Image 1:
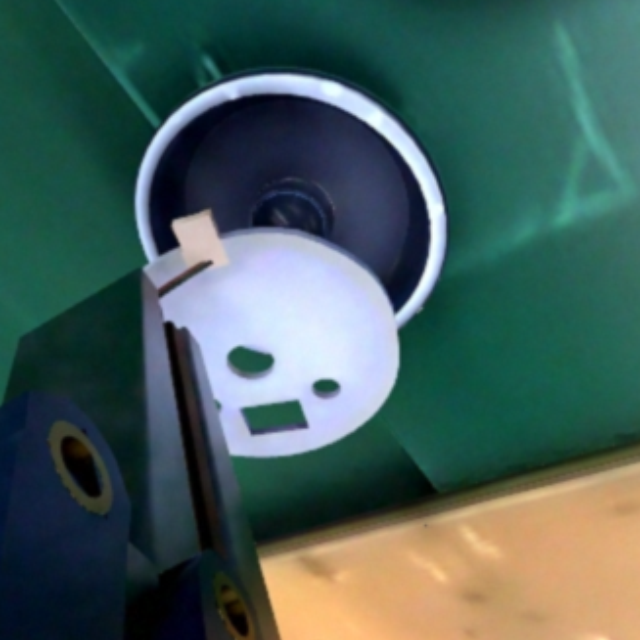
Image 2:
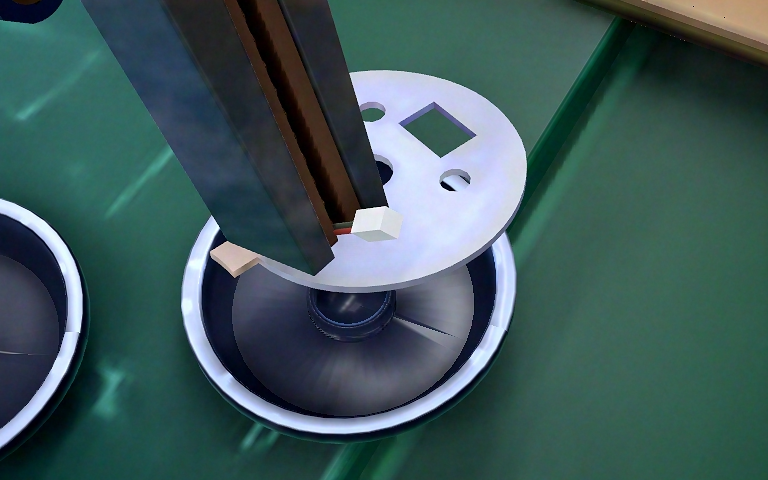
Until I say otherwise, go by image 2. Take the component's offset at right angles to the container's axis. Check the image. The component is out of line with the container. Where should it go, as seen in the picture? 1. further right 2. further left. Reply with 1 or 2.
2
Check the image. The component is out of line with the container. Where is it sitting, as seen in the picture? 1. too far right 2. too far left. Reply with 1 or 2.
1
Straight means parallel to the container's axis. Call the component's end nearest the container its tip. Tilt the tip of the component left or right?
Right
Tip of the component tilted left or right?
Left
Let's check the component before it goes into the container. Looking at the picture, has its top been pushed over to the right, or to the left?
Right
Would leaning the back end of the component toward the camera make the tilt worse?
No
